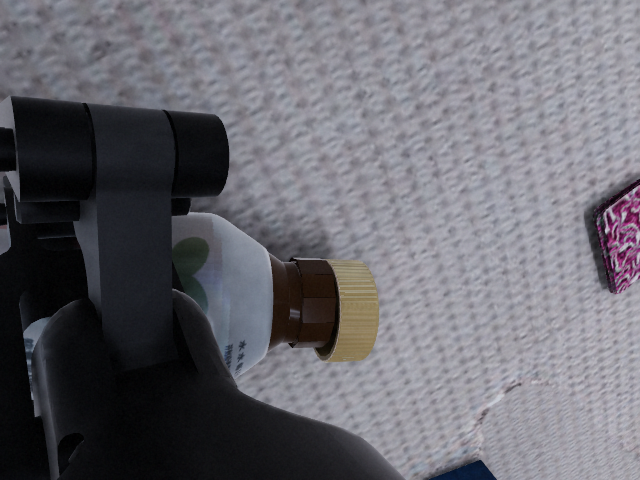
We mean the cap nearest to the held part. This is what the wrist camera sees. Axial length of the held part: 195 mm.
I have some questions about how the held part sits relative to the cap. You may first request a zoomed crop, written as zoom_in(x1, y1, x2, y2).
zoom_in(140, 220, 370, 450)
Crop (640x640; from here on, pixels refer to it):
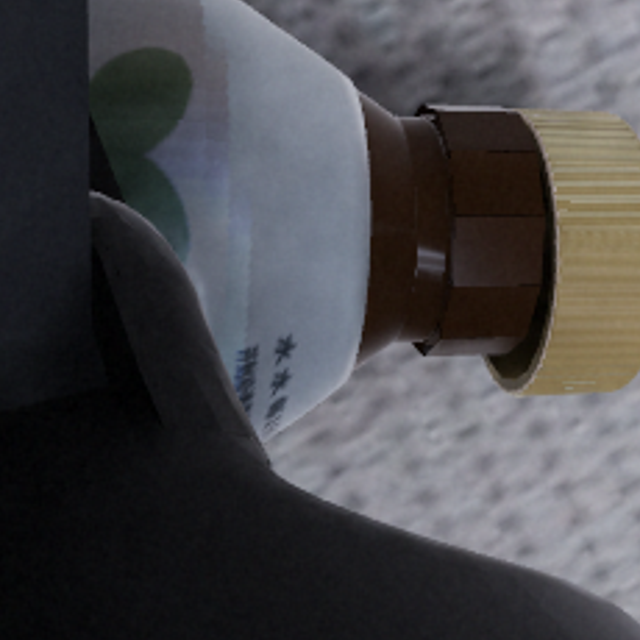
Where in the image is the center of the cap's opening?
(506, 249)
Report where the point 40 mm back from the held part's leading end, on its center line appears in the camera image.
(195, 228)
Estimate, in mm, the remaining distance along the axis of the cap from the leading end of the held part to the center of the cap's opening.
1.1 mm
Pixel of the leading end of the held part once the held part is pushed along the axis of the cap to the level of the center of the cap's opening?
(511, 228)
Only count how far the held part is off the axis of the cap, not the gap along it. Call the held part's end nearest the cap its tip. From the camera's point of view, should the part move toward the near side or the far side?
Toward the far side.
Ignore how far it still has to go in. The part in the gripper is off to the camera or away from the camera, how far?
To the camera, 2.0 mm.
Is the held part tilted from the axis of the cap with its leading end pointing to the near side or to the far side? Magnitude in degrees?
near side, 1°
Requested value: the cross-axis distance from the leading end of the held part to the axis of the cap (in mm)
3.5 mm
